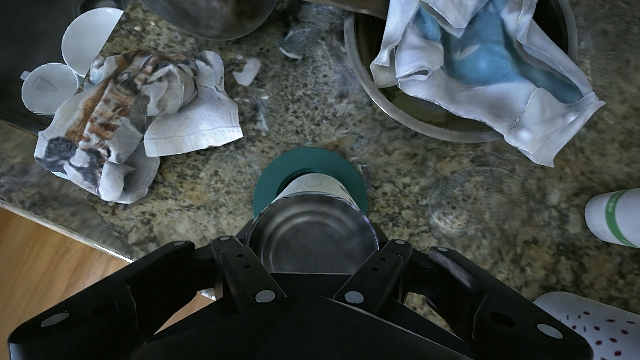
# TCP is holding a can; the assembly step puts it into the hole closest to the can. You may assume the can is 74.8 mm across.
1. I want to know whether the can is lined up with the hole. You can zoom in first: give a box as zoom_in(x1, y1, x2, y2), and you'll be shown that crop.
zoom_in(240, 130, 390, 280)
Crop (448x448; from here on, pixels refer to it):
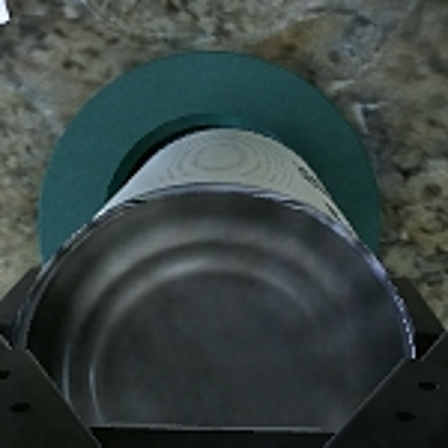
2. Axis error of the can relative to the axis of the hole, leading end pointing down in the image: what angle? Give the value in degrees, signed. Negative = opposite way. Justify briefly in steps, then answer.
Leading end at (226, 233)
50 mm back along its center line: (222, 279)
If it were straight, that would be at (224, 231)
The difference has a component of 48.4 px down in the image
At about 3.71 px/mm, that's 48.4 / 3.71 = 13.0 mm
Its rear end leans asin(13.0 / 50) = 15° that way, so its leading end points up in the image
=> -15
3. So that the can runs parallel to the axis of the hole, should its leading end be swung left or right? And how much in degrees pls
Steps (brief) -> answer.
Leading end at (226, 233)
50 mm back along its center line: (222, 279)
If it were straight, that would be at (224, 231)
The difference has a component of 1.9 px left
At about 3.67 px/mm, that's 1.9 / 3.67 = 0.5 mm
Its rear end leans asin(0.5 / 50) = 1° that way, so its leading end points right
=> 1° left
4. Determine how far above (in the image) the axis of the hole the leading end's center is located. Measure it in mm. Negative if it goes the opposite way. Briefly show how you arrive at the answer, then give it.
Leading end at (226, 233), hole at (209, 216)
Gap along the axis ≈ 10.7 mm
Pushed straight in, it lands at (226, 234)
Its miss has a component of 17.2 px down in the image
Scale that way ≈ 2.76 px/mm
Offset = 17.2 / 2.76 = 6.2 mm
=> -6.2
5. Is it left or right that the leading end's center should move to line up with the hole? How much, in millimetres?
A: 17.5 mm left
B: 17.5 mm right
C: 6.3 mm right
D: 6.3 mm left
D
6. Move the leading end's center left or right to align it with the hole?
left
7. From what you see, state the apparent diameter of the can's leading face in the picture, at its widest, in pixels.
215
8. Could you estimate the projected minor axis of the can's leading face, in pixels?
209
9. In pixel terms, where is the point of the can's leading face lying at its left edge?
(118, 233)
